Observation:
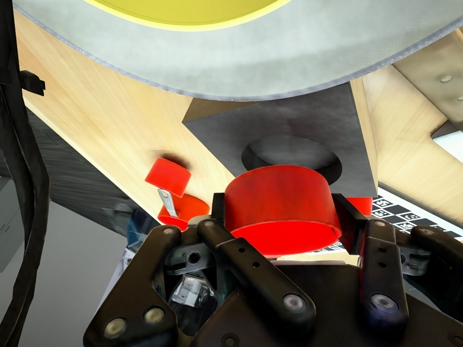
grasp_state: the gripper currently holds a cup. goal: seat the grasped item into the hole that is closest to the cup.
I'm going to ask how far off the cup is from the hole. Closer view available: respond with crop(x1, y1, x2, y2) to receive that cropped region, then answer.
crop(190, 70, 390, 270)
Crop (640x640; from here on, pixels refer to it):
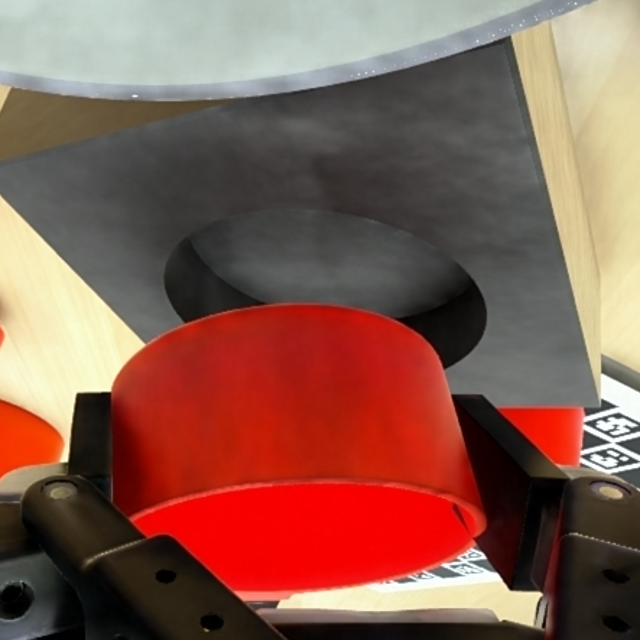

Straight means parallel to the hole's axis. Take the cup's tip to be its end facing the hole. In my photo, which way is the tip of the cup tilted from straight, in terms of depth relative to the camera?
Away from the camera

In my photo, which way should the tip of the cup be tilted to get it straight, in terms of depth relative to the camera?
Toward the camera

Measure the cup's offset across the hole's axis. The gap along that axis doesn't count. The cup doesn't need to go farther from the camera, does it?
Yes, it does.

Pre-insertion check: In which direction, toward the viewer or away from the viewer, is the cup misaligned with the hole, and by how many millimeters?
Toward the viewer, 10 mm

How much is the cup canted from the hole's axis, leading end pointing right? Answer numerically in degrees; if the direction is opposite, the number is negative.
-16.2

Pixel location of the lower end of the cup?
(270, 387)

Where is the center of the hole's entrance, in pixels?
(315, 310)

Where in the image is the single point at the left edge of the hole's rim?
(163, 281)

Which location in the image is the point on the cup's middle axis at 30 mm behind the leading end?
(285, 521)

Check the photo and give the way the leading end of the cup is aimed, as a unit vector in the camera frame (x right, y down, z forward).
[-0.01, -0.85, 0.53]

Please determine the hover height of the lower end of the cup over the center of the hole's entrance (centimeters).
2.8 cm

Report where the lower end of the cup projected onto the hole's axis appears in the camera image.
(295, 413)

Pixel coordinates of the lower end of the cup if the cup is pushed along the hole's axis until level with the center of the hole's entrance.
(292, 282)
